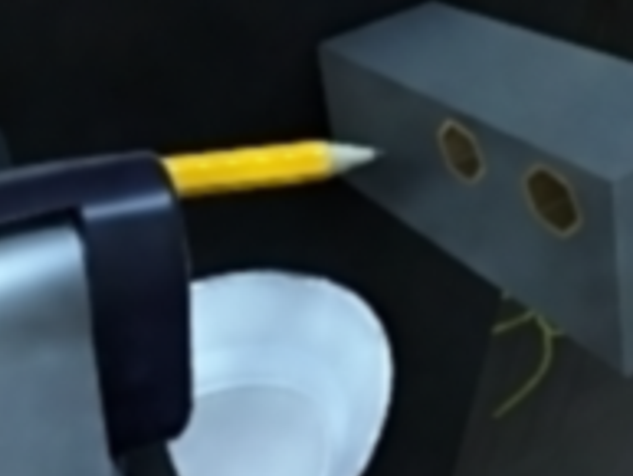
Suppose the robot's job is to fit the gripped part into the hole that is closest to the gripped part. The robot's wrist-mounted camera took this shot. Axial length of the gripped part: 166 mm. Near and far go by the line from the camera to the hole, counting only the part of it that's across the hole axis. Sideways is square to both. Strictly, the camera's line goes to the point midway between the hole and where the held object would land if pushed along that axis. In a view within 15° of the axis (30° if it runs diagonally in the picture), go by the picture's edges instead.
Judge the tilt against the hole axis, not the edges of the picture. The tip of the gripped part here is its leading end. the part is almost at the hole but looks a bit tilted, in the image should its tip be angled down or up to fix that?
its tip should be angled up.
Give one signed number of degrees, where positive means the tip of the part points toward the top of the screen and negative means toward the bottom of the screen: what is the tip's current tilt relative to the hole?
-16
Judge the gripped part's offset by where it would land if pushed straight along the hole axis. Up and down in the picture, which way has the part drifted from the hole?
Up
